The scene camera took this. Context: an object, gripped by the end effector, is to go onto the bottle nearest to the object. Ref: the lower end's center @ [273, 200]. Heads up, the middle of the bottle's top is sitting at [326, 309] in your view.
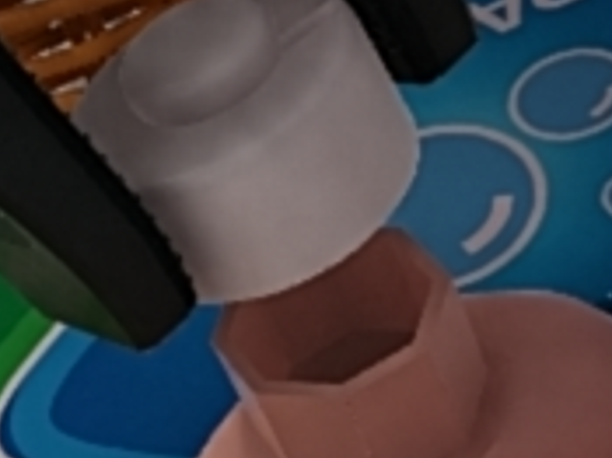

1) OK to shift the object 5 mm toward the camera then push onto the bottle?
No. Tilt the object's upper end 5.6° right and 8.5° toward the camera, pivoting on its lower end. Then make that move, and slide it straight on.
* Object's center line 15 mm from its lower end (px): [195, 76]
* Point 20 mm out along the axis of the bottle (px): [258, 159]
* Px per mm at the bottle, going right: 12.3
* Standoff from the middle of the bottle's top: 10 mm
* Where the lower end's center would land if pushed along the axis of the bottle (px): [306, 273]
